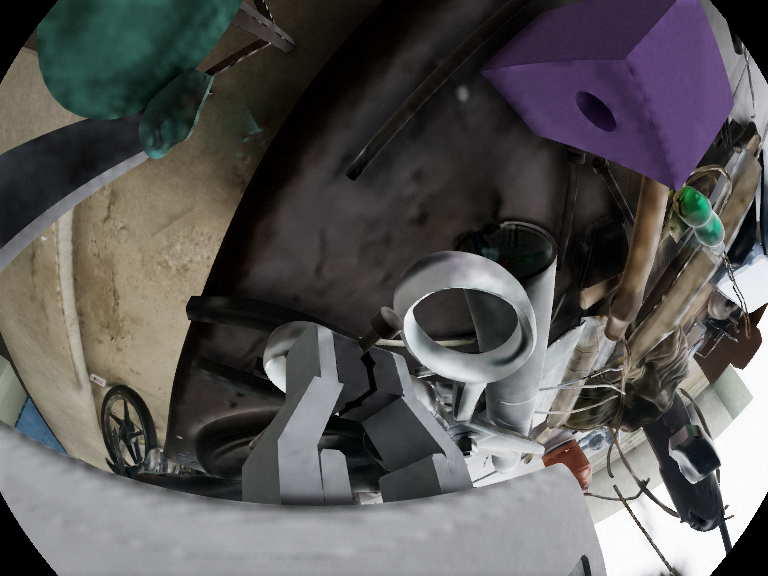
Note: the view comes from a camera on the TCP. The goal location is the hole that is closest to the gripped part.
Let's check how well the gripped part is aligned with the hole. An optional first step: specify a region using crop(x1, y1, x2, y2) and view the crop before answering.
crop(260, 0, 700, 440)
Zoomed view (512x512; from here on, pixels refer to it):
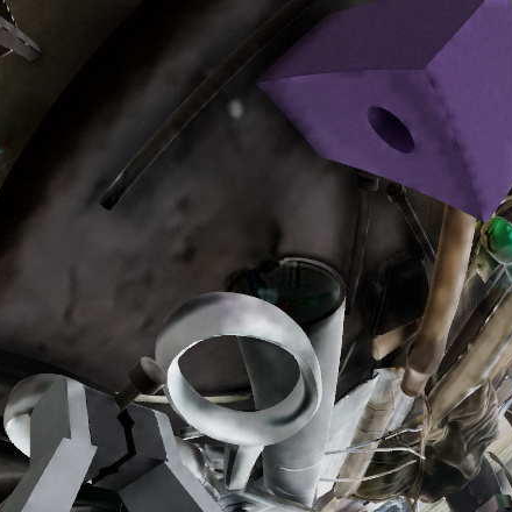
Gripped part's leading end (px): (154, 370)
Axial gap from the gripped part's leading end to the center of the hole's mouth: 70.9 mm
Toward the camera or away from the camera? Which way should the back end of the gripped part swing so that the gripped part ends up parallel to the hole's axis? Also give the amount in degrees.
Toward, 0.9°
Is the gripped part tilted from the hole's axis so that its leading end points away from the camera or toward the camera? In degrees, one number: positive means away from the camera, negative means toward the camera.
-0.9
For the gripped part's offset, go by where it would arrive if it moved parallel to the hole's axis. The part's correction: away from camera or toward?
Toward the camera.
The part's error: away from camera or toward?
Away from the camera.
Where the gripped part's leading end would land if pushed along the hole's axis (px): (386, 132)
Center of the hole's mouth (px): (390, 130)
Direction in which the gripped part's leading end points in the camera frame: [0.63, -0.66, -0.41]
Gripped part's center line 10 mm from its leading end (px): (126, 396)
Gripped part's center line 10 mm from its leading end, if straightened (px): (126, 396)
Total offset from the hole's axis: 1.9 mm
